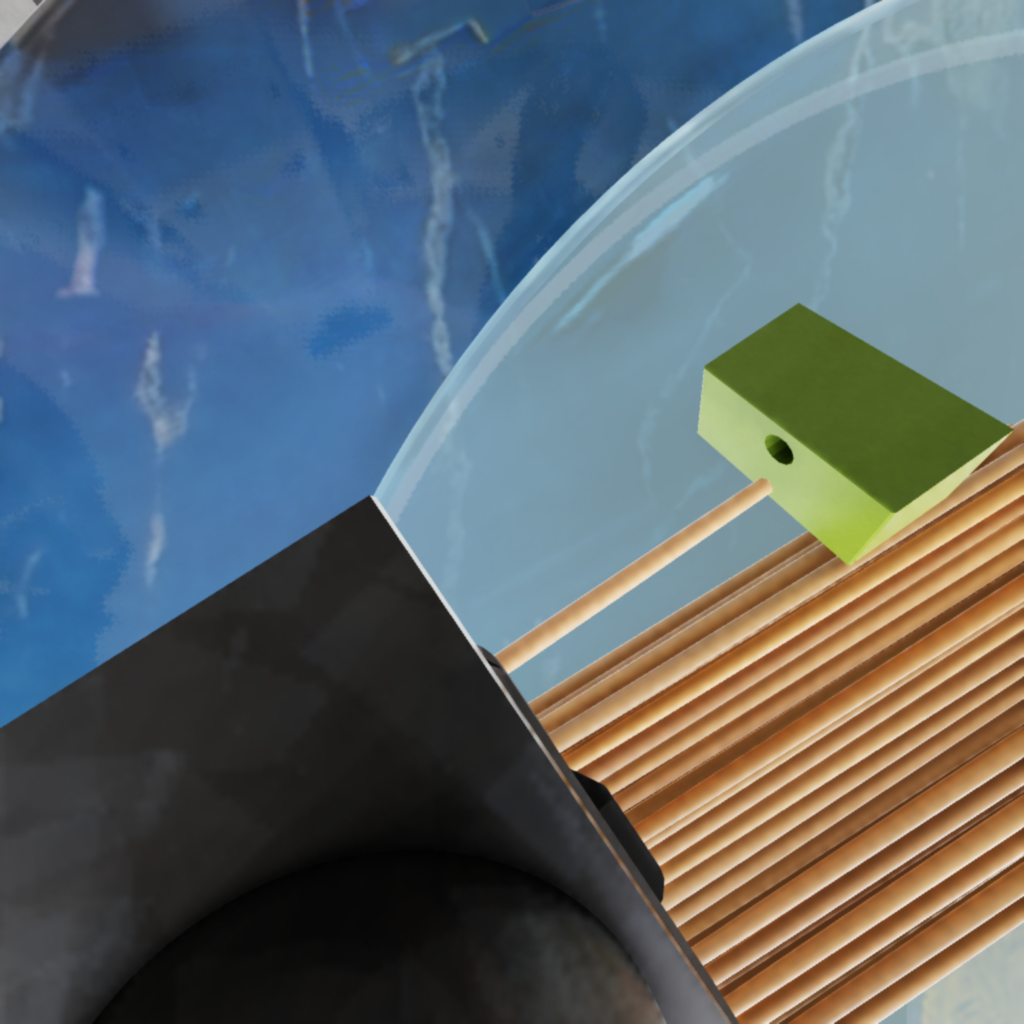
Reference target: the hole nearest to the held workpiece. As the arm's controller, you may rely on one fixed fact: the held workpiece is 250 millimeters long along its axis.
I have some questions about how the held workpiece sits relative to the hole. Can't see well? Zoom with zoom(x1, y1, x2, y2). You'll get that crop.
zoom(660, 330, 910, 580)
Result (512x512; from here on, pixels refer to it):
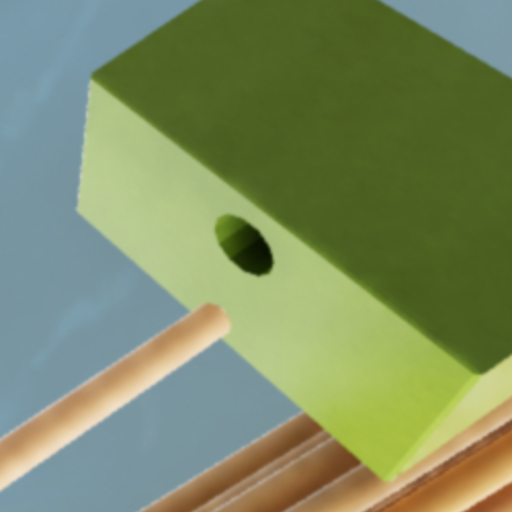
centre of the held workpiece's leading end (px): [220, 315]
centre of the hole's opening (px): [243, 245]
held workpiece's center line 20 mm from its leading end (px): [107, 391]
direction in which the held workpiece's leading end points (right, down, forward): [0.83, -0.55, 0.05]
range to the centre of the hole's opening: 17.8 cm
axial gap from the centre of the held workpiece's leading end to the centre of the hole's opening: 13.6 mm
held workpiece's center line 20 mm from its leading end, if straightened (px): [108, 392]
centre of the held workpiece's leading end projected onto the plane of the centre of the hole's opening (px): [295, 263]
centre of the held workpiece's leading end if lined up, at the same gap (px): [171, 294]

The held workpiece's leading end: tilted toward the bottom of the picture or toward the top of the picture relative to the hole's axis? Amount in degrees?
0°

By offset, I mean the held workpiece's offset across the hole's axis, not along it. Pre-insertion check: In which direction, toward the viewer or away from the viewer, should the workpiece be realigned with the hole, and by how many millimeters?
Away from the viewer, 7.4 mm
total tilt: 0°
